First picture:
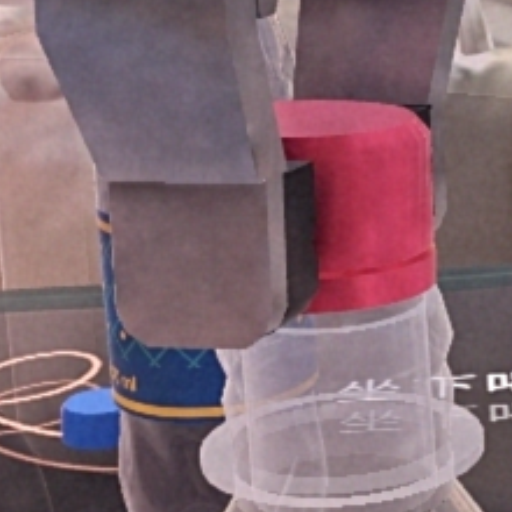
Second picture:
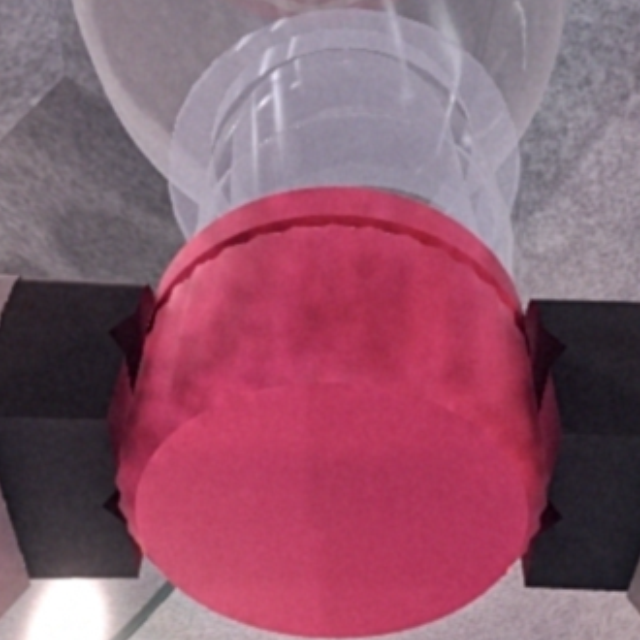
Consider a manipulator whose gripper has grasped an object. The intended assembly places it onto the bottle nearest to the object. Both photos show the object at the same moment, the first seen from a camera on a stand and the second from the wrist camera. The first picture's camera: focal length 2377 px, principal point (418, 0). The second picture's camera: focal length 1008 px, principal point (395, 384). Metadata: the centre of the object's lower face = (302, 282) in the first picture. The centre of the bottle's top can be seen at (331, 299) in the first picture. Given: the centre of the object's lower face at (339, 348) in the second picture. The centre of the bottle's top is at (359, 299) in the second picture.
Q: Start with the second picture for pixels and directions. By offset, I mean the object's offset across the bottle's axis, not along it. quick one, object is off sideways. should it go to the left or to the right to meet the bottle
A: to the right
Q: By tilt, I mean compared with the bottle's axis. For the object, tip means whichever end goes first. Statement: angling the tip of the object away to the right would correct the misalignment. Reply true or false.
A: false
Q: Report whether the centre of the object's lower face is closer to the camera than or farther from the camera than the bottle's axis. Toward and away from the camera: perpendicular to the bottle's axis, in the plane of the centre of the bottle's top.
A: Farther
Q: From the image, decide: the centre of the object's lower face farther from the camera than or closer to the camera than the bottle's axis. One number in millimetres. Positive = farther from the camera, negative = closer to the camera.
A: 3.9
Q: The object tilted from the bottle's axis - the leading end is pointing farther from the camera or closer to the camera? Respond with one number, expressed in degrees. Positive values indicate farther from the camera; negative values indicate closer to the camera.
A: 1.6
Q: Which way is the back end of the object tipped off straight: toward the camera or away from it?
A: The back end is tipped toward the camera.
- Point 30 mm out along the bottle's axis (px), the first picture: (313, 44)
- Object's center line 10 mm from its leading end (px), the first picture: (300, 197)
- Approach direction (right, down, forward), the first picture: [0.06, 0.98, 0.18]
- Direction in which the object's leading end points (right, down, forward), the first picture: [0.02, 0.99, 0.11]
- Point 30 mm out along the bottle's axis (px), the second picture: (393, 607)
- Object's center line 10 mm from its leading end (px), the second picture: (336, 432)
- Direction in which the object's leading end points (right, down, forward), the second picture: [-0.02, -0.67, 0.74]
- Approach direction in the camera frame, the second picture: [-0.10, -0.68, 0.72]
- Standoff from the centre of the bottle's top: 1.4 mm
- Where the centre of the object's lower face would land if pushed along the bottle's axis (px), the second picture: (338, 337)
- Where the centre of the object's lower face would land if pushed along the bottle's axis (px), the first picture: (303, 293)
